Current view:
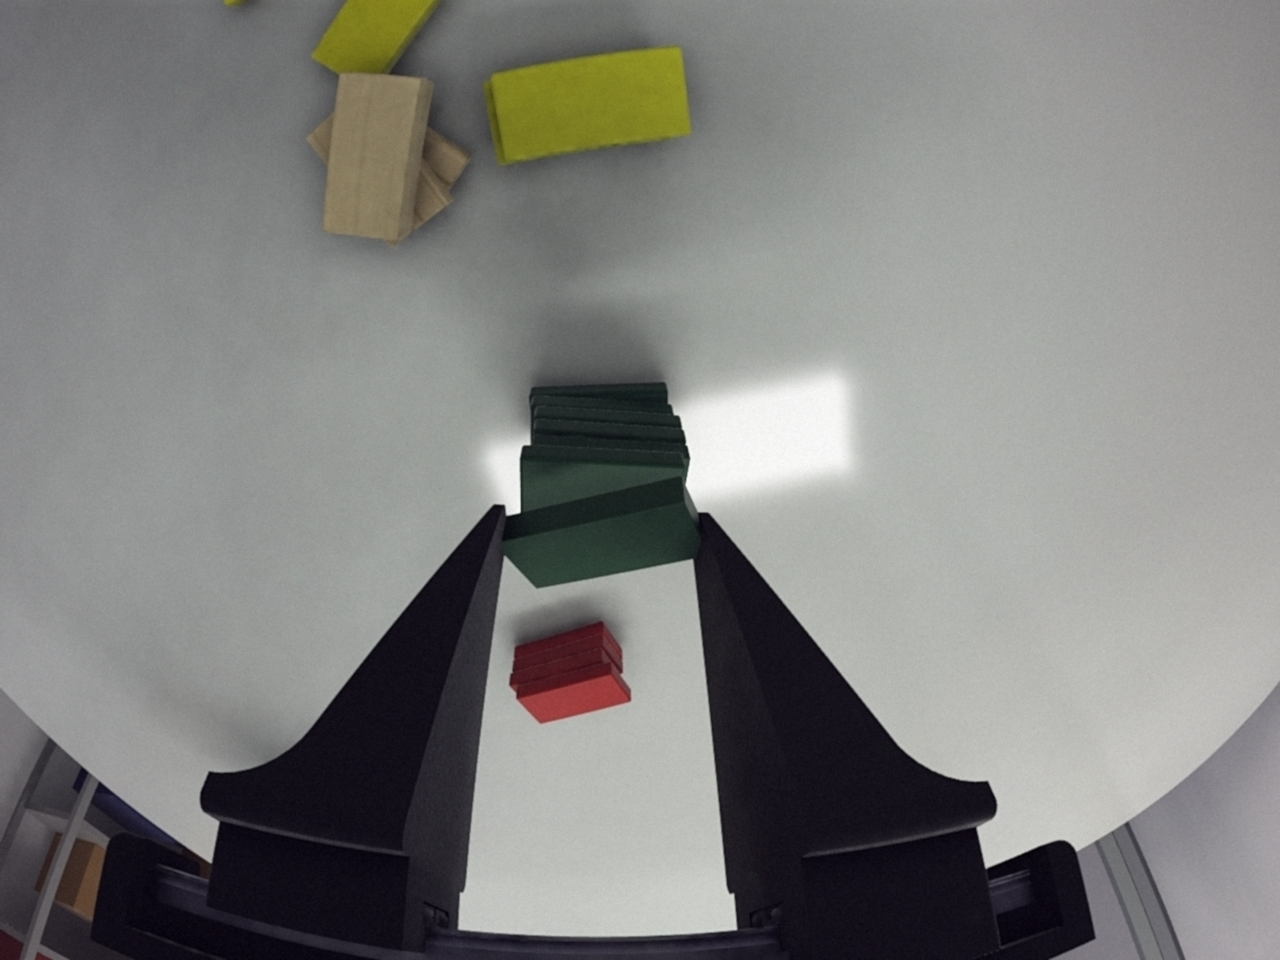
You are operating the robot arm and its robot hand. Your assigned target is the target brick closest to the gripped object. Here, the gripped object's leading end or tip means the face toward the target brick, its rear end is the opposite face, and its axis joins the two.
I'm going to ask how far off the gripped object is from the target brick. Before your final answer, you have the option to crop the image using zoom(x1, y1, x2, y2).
zoom(420, 270, 770, 620)
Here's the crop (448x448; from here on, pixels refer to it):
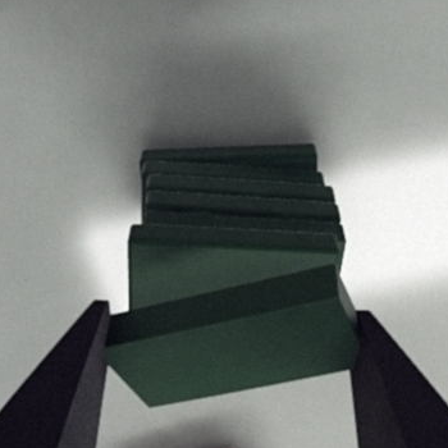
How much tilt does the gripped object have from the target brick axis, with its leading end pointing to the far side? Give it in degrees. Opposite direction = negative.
-16
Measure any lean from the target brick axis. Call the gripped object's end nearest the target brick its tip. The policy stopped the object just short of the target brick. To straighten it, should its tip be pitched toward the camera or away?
Its tip should be pitched away from the camera.
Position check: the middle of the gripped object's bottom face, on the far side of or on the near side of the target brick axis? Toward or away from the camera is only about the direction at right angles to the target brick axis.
Near side
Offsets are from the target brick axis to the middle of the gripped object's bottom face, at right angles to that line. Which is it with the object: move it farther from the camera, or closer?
Move it farther from the camera, 9.2 mm.
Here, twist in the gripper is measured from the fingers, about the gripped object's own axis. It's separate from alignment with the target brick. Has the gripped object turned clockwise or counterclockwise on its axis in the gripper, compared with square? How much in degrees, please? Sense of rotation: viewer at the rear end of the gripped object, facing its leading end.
Counterclockwise, 24°
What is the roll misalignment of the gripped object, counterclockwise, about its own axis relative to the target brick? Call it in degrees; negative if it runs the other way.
25
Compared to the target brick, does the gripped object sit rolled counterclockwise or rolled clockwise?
Counterclockwise
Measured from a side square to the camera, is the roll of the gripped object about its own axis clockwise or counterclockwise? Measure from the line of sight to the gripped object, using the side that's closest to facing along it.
Counterclockwise
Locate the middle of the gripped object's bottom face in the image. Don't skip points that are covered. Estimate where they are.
(233, 325)
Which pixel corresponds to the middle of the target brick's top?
(230, 289)
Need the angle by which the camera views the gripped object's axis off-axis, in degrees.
55°
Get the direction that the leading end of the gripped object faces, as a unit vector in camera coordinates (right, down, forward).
[-0.03, -0.78, 0.63]
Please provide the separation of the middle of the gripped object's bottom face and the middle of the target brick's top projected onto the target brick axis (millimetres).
23.0 mm
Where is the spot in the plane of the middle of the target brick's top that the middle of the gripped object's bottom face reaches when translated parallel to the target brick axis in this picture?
(233, 251)
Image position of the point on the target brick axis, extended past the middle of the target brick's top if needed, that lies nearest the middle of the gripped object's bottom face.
(231, 365)
